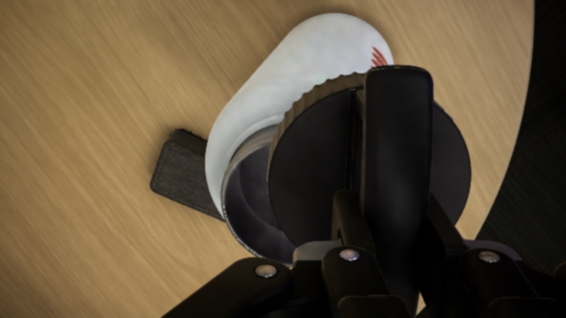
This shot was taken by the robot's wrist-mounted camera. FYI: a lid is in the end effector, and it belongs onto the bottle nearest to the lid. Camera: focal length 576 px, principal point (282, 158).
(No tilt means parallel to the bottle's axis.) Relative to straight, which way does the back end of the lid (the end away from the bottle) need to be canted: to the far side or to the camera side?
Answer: Far side
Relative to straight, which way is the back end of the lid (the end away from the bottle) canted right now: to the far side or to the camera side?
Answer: Camera side
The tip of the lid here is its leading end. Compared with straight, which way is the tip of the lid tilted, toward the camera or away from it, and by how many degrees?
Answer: Away from the camera, 2.8°
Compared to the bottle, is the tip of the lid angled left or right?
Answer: Left.
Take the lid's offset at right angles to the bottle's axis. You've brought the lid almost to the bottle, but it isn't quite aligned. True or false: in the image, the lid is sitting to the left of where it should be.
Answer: False
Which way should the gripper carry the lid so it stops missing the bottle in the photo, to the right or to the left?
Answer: It should carry it to the left.
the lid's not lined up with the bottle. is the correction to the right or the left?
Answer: to the left
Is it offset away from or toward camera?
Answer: Toward
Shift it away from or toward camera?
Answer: Away
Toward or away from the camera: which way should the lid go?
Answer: Away from the camera
